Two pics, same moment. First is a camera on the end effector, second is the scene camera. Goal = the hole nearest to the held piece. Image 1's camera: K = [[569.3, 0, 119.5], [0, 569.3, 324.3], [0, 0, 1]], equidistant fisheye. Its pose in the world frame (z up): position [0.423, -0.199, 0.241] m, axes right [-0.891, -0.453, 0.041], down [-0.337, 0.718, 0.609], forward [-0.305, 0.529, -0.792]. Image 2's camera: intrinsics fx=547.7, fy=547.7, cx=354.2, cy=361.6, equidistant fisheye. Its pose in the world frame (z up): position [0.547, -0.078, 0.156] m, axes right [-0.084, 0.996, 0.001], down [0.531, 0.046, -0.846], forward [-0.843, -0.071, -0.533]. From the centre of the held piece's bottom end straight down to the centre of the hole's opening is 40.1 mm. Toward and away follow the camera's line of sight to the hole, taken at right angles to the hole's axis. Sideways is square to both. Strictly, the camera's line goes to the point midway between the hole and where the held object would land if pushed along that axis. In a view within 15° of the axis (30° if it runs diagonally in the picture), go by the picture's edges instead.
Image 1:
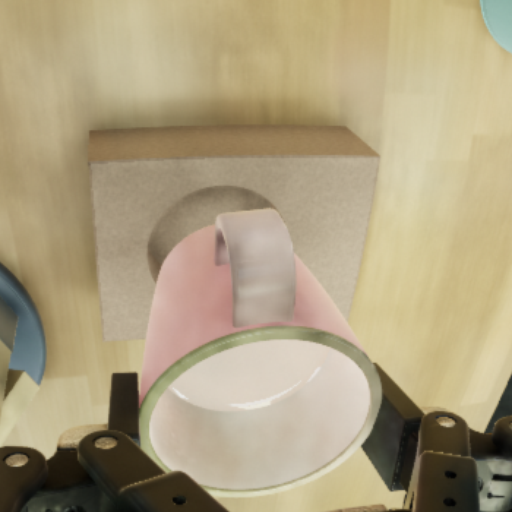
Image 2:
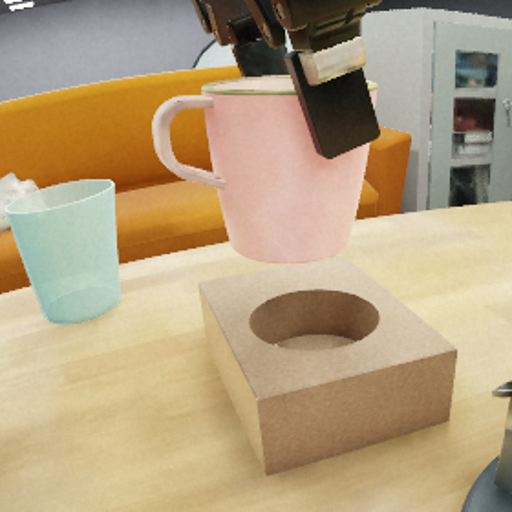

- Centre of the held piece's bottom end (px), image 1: [228, 282]
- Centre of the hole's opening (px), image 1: [219, 251]
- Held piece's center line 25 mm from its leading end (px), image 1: [239, 327]
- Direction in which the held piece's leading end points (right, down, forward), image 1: [0.01, -0.63, 0.78]
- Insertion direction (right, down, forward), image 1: [-0.04, -0.61, 0.79]
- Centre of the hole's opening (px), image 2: [314, 316]
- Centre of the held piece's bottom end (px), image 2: [290, 241]
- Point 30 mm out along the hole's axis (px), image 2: [311, 256]
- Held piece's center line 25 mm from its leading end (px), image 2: [289, 184]
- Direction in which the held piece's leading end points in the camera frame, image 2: [-0.04, 0.83, 0.56]
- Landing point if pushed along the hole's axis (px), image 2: [294, 326]
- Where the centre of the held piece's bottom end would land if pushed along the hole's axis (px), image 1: [208, 228]
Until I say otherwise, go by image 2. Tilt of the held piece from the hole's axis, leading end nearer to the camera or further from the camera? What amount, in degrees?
2° further
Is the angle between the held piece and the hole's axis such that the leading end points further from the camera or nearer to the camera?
Further
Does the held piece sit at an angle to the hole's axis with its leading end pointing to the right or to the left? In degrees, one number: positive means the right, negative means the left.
-2
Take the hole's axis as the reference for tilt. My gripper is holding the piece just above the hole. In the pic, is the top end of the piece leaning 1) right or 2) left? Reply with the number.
1
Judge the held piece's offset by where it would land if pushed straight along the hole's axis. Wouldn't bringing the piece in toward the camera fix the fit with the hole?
No
